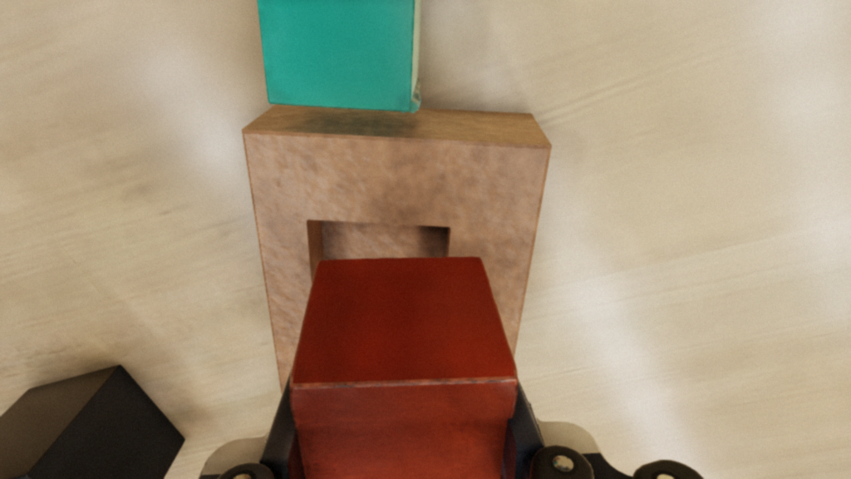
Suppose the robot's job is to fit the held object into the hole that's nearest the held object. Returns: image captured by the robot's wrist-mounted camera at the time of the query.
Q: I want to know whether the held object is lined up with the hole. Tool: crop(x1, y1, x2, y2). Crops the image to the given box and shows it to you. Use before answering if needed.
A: crop(250, 79, 650, 479)
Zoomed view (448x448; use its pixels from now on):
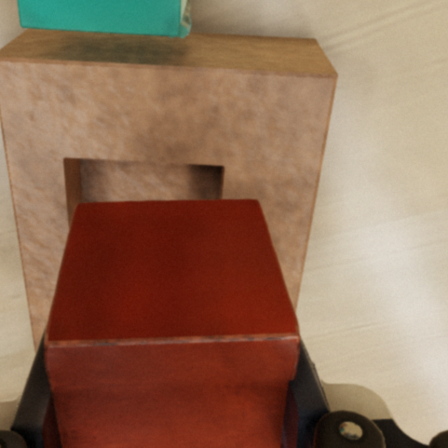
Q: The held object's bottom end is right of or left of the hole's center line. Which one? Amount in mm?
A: 10.2 mm right
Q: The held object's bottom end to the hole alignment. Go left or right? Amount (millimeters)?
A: 10.2 mm left
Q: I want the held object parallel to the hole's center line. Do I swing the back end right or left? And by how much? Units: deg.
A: 6° left
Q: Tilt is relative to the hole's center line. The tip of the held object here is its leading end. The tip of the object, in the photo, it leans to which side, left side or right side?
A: left
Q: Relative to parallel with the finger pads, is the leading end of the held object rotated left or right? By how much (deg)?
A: 0°
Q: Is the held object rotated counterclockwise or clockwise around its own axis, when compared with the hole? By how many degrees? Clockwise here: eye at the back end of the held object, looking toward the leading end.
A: 2° counterclockwise
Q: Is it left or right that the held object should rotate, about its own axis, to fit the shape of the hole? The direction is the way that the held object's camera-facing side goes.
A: right
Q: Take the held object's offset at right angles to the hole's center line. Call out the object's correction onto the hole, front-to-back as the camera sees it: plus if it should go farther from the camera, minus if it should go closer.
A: +3.9 mm
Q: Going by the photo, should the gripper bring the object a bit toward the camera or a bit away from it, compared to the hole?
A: A bit away from the camera, 3.9 mm.
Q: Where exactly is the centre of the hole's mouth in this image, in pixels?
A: (143, 228)
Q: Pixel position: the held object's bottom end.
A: (168, 270)
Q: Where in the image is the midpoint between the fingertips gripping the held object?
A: (171, 334)
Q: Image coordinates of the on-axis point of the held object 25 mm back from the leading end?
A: (170, 333)
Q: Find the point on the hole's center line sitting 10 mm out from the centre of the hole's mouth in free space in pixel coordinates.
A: (139, 245)
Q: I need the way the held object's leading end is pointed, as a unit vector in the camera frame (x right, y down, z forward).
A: [-0.06, -0.50, 0.87]
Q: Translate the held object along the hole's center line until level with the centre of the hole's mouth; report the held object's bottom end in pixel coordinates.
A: (175, 223)
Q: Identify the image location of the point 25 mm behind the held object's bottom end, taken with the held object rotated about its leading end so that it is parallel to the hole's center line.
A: (160, 332)
